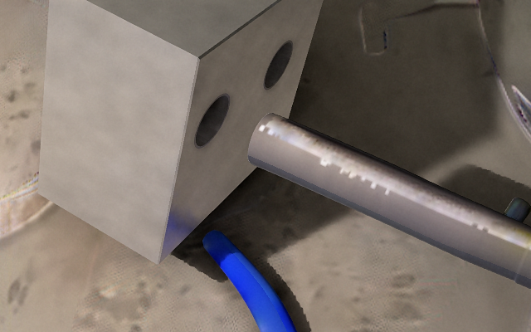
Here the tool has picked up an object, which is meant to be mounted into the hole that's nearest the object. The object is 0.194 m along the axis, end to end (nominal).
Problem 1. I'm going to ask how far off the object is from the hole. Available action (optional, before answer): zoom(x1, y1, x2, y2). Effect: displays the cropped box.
zoom(120, 0, 430, 310)
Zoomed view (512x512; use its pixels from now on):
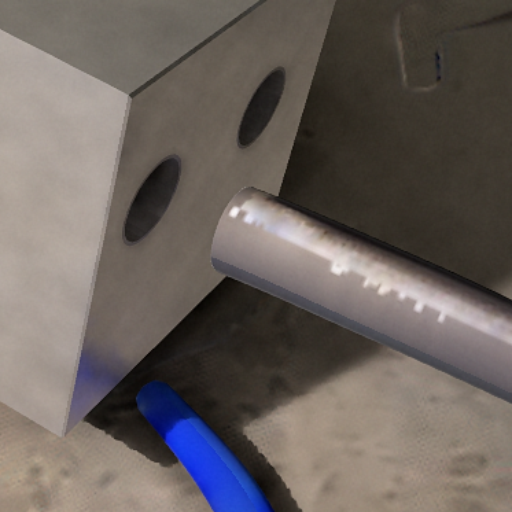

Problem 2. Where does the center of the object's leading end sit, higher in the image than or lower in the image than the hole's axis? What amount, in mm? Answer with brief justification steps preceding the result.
Leading end at (231, 228), hole at (152, 200)
Gap along the axis ≈ 17.3 mm
Pushed straight in, it lands at (156, 188)
Its miss has a component of 12.8 px toward the top of the picture
Scale that way ≈ 5.11 px/mm
Offset = 12.8 / 5.11 = 2.5 mm
Answer: higher, 2.5 mm

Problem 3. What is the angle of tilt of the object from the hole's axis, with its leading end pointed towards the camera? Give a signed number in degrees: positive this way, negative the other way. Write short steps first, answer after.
If it were straight, the object would be seen about 74° from end-on
It's seen about 71° from end-on
Its back end leans 74 - 71 = 3° nearer to the camera, so its leading end points further from the camera
Answer: -3

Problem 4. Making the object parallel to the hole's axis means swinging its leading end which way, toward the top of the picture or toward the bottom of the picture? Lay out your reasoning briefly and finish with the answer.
Leading end at (231, 228)
50 mm back along its center line: (471, 331)
If it were straight, that would be at (463, 351)
The difference has a component of 21.4 px toward the top of the picture
At about 5.49 px/mm, that's 21.4 / 5.49 = 3.9 mm
Its back end leans asin(3.9 / 50) = 4° that way, so its leading end points toward the bottom of the picture
Answer: up
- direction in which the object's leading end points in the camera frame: [-0.87, -0.38, 0.30]
